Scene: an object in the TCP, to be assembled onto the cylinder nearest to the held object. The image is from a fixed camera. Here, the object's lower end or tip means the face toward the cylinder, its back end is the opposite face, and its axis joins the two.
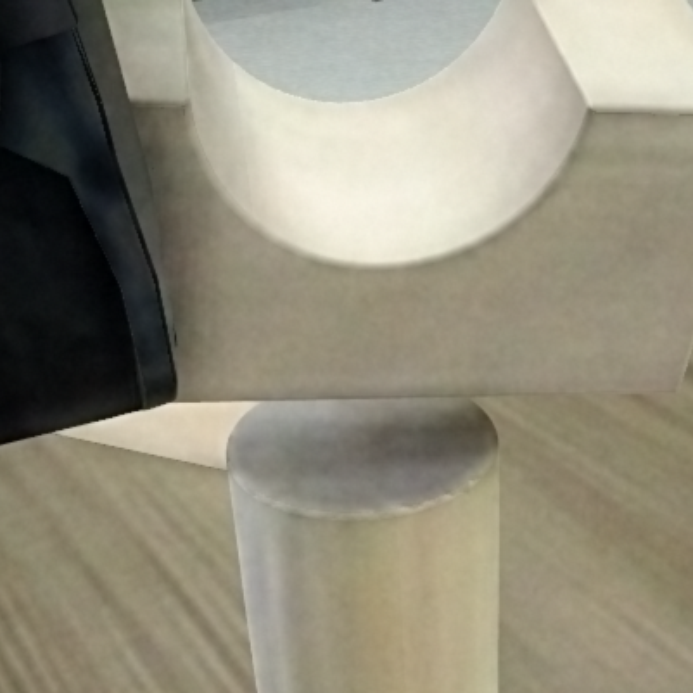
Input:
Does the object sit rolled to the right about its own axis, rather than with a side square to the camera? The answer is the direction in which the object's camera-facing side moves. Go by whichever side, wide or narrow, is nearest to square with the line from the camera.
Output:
yes
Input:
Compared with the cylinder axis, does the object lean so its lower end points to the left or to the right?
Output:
left
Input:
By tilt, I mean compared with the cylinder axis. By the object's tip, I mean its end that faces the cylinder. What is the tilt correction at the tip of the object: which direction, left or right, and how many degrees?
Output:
Right, 8°
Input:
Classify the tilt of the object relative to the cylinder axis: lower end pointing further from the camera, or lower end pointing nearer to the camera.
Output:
further
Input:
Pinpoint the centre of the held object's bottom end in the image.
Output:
(348, 308)
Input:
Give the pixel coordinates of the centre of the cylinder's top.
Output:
(360, 434)
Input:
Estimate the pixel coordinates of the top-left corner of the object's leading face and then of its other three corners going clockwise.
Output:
(36, 229), (604, 231), (681, 393), (21, 407)
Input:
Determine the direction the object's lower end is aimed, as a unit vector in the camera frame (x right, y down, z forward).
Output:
[-0.10, 0.69, 0.71]
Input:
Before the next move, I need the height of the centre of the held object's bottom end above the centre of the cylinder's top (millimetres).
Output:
14.9
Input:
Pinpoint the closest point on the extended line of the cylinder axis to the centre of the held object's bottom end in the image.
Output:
(350, 306)
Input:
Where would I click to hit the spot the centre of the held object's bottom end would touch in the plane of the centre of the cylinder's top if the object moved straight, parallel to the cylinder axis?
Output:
(358, 437)
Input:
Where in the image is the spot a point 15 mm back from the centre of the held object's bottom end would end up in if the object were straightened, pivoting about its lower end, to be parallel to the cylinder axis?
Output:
(335, 160)
